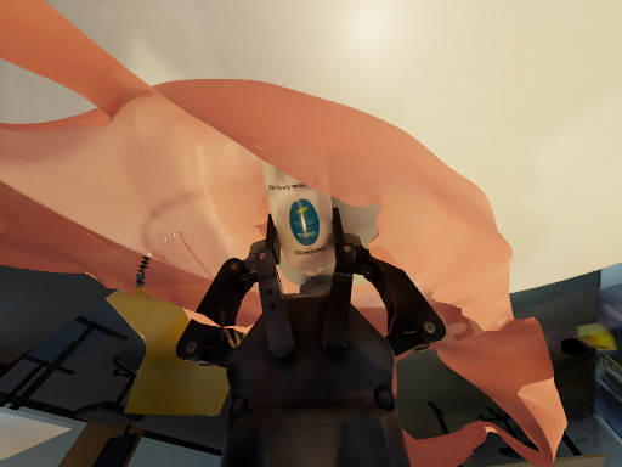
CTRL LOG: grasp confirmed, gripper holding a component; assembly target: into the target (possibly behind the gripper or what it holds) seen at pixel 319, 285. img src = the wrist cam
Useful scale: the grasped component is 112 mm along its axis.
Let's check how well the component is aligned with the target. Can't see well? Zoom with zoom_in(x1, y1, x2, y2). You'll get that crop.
zoom_in(250, 200, 380, 330)
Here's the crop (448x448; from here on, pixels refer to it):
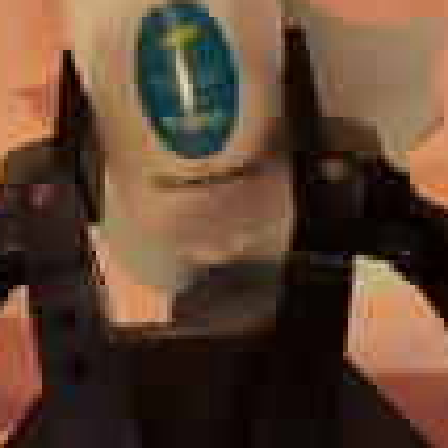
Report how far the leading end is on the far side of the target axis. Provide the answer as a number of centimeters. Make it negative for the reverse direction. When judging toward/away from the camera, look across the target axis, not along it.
-0.19
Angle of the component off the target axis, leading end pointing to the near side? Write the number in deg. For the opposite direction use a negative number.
-9
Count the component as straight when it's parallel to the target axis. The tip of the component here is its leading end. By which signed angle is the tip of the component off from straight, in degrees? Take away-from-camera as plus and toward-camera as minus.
+9°
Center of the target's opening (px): (239, 294)
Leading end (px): (214, 237)
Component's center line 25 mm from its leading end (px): (202, 173)
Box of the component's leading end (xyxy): [182, 213, 245, 262]
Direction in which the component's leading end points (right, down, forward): [0.13, 0.77, 0.63]
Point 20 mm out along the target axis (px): (221, 247)
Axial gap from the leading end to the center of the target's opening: 2.62 cm
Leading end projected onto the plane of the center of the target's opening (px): (239, 299)
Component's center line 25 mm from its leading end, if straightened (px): (187, 169)
